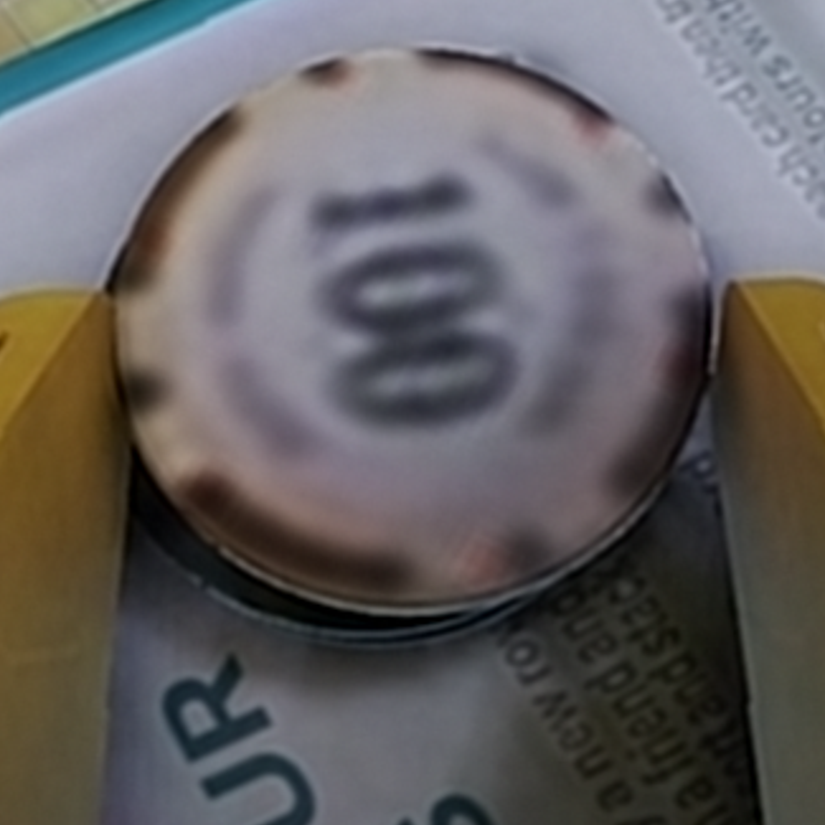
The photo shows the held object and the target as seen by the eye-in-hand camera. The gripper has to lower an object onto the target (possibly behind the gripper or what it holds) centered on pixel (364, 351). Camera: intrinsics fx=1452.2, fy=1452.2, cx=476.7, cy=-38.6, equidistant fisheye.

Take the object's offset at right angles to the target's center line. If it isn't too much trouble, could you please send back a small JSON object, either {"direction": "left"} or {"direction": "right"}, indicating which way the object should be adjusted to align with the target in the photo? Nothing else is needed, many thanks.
{"direction": "left"}
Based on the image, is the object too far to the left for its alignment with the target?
No
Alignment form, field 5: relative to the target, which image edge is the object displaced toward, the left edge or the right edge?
Right edge
